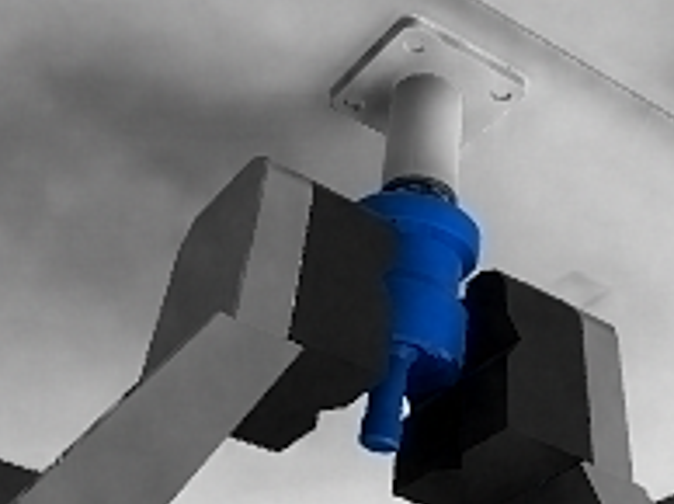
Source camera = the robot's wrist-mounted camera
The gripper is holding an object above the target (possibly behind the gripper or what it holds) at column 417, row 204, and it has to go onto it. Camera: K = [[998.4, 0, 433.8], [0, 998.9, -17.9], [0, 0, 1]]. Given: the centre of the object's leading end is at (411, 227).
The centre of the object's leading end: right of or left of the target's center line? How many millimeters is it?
Left, 0.4 mm
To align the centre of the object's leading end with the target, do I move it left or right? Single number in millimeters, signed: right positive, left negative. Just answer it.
0.4
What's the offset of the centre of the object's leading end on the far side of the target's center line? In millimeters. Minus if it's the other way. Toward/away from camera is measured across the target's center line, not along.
-0.1
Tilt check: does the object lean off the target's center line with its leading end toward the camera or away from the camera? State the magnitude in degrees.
Toward, 4.8°
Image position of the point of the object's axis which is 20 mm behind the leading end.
(382, 422)
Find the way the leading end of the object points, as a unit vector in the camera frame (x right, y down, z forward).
[0.12, -0.71, 0.70]
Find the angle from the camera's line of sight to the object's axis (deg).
59.7°
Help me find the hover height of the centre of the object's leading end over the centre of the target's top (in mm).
3.1 mm
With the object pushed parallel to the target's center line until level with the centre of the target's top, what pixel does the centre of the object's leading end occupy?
(413, 203)
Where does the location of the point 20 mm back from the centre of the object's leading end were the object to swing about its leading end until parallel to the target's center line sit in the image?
(393, 416)
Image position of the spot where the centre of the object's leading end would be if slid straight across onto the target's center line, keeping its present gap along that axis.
(415, 228)
